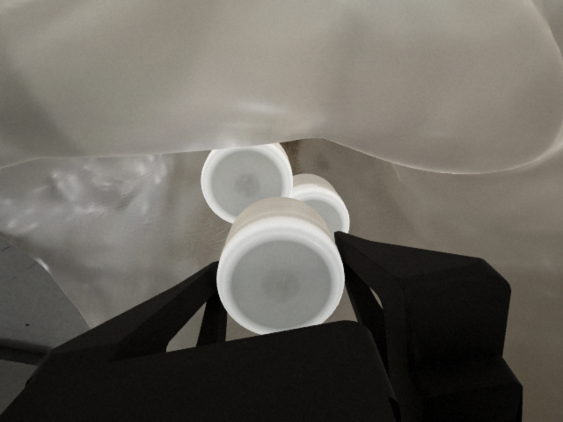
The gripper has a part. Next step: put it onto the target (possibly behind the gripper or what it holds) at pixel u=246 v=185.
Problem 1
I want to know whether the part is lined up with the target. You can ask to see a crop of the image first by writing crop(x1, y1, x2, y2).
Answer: crop(150, 60, 410, 320)
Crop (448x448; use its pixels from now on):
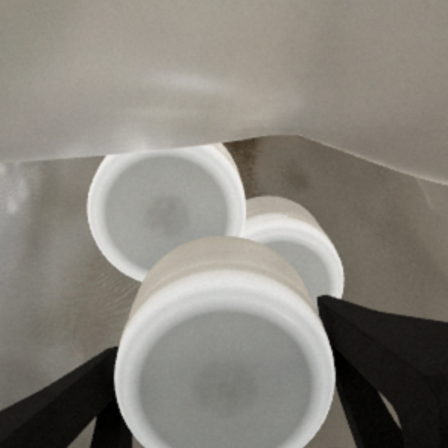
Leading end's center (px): [222, 321]
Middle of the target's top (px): [165, 217]
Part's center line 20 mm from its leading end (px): [223, 352]
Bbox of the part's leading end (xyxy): [133, 236, 310, 399]
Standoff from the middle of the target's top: 24 mm
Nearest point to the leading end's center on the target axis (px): [160, 241]
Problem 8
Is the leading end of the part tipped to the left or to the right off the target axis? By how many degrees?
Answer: Right, 1 degree
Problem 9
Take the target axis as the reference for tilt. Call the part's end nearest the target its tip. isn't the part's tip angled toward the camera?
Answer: no
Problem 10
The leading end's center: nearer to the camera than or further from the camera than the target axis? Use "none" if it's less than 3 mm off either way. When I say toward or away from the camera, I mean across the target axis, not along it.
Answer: Further
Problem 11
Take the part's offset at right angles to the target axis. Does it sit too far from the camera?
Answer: Yes.
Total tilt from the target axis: 4 degrees
